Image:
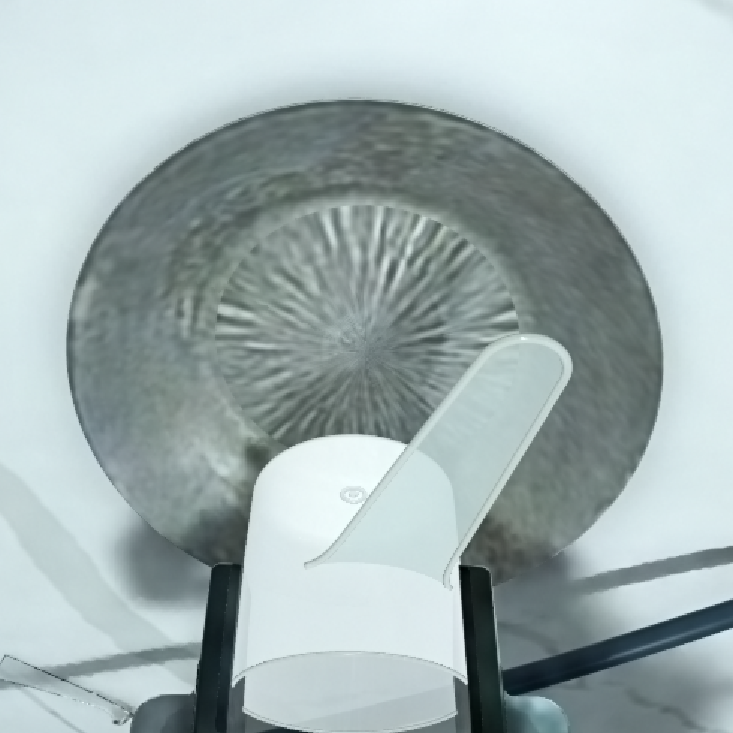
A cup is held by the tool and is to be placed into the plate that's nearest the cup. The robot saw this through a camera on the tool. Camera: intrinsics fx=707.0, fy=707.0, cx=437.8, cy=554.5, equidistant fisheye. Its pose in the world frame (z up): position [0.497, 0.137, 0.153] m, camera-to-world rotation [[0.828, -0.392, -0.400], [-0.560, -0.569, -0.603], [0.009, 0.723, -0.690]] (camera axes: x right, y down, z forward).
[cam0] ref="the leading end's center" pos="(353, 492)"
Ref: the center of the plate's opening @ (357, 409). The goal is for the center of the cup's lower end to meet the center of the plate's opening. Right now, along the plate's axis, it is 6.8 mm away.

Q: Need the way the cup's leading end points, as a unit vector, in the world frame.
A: [0.10, 0.21, -0.97]

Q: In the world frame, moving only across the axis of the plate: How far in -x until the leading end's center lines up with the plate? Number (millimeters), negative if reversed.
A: -11.4

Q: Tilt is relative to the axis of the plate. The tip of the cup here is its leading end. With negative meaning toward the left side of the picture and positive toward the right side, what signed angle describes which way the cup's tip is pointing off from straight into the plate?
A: -5°

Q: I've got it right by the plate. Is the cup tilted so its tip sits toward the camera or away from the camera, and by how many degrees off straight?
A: Tip toward the camera, 13°

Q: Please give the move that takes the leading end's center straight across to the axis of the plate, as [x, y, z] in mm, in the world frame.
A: [11.4, 14.0, 0.0]

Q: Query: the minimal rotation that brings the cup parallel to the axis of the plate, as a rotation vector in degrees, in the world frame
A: [-12, 6, 0]

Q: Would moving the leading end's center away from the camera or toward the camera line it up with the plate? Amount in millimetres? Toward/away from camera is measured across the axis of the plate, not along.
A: 17.9 mm toward

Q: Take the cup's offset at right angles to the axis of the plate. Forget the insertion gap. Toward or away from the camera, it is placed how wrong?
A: Too far away from the camera
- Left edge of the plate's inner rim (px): (73, 381)
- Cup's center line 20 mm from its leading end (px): (352, 570)
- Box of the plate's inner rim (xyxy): [71, 106, 658, 603]
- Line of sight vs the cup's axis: 54 deg
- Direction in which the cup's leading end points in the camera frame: [-0.05, -0.86, 0.51]
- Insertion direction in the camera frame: [-0.01, -0.72, 0.69]
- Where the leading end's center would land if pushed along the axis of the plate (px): (355, 473)
